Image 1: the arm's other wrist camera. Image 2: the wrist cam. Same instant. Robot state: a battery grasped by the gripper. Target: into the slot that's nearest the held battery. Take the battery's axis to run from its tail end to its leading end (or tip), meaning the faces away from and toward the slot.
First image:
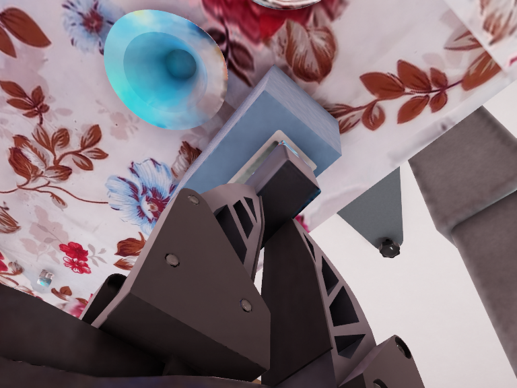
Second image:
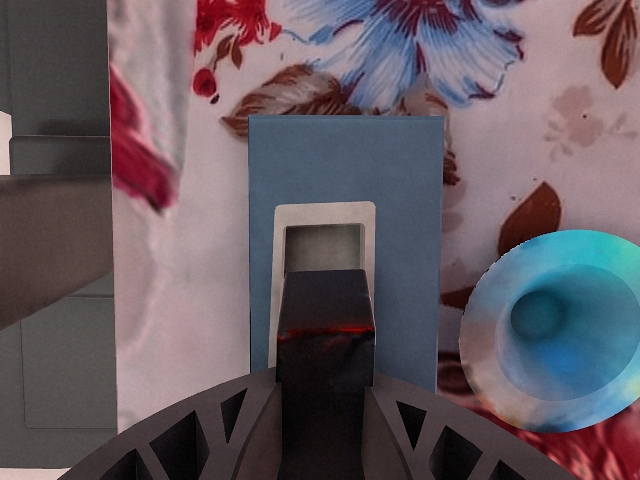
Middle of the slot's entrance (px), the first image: (261, 184)
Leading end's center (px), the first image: (266, 187)
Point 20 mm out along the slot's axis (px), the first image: (255, 210)
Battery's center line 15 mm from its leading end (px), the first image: (267, 202)
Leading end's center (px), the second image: (320, 357)
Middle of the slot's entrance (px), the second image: (319, 320)
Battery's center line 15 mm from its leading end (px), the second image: (320, 398)
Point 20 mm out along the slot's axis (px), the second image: (320, 344)
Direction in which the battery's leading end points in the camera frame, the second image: [0.00, -0.35, 0.93]
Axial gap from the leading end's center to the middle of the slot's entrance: 9.3 mm
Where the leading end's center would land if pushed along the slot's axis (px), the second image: (320, 345)
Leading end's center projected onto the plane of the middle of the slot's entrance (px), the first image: (268, 176)
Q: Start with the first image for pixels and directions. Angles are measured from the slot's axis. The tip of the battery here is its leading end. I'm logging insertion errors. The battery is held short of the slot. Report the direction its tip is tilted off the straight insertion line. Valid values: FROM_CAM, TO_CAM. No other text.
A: FROM_CAM
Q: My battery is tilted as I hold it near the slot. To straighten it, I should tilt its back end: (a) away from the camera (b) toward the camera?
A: a
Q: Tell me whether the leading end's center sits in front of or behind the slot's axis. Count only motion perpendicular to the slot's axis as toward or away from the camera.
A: In front
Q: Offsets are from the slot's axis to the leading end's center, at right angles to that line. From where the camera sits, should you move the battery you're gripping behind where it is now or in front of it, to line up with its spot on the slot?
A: Behind
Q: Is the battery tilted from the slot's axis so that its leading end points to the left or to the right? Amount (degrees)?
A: 7 deg left
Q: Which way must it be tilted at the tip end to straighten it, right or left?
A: right
